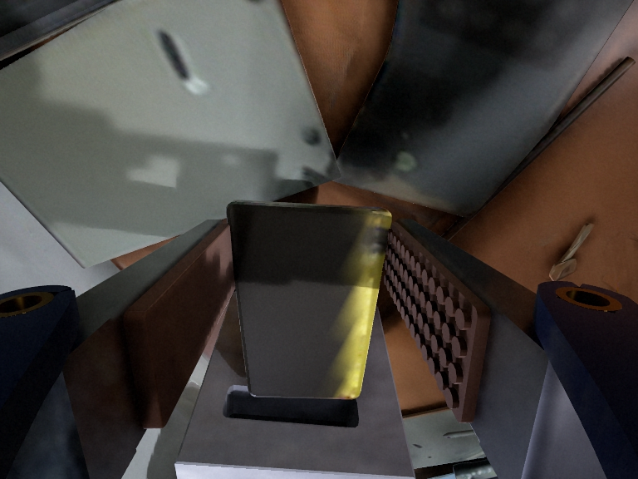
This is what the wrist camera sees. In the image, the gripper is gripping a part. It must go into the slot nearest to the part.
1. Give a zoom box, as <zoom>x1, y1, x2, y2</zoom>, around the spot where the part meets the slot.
<zoom>80, 90, 460, 470</zoom>
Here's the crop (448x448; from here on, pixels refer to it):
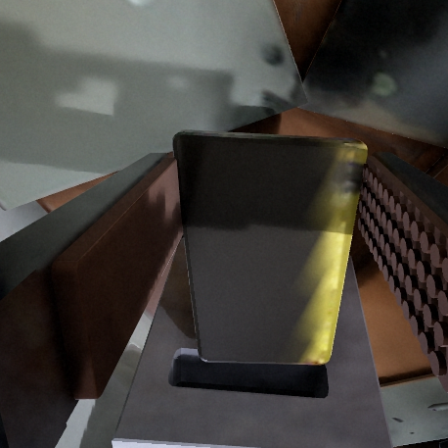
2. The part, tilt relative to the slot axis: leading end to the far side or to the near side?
near side
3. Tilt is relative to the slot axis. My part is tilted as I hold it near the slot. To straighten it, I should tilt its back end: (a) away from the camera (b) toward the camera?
b
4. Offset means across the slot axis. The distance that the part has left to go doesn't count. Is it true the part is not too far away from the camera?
No
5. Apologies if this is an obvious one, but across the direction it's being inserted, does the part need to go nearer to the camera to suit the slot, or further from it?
nearer
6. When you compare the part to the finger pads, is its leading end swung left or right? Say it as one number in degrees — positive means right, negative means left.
-2
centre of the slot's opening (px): [250, 372]
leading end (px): [264, 358]
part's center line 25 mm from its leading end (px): [267, 283]
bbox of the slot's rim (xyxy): [165, 347, 329, 398]
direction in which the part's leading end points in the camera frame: [-0.04, 0.96, 0.29]
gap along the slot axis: 3.2 mm
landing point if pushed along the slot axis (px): [263, 365]
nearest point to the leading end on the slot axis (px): [251, 365]
